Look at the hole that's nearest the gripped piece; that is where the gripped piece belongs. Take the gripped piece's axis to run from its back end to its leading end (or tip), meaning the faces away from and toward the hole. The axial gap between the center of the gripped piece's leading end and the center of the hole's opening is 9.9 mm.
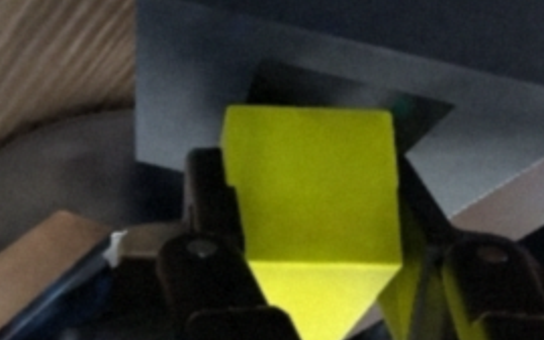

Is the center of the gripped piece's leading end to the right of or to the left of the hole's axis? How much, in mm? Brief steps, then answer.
Leading end at (284, 175), hole at (321, 135)
Gap along the axis ≈ 9.9 mm
Pushed straight in, it lands at (293, 130)
Its miss has a component of 28.9 px left
Scale that way ≈ 4.87 px/mm
Offset = 28.9 / 4.87 = 5.9 mm
Answer: 5.9 mm left
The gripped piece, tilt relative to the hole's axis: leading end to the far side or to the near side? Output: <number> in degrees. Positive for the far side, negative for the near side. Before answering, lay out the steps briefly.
If it were straight, the gripped piece would be seen about 74° from end-on
It's seen about 66° from end-on
Its back end leans 74 - 66 = 8° to the near side, so its leading end points to the far side
Answer: 8
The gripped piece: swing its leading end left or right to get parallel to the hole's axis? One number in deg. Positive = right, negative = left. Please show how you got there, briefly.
Leading end at (284, 175)
20 mm back along its center line: (288, 269)
If it were straight, that would be at (264, 270)
The difference has a component of 23.3 px right
At about 5.12 px/mm, that's 23.3 / 5.12 = 4.6 mm
Its back end leans asin(4.6 / 20) = 13° that way, so its leading end points left
Answer: 13
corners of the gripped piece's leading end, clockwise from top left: (226, 102), (392, 107), (326, 229), (202, 226)
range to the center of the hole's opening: 19.2 cm
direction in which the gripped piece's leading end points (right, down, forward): [0.00, -0.90, 0.43]
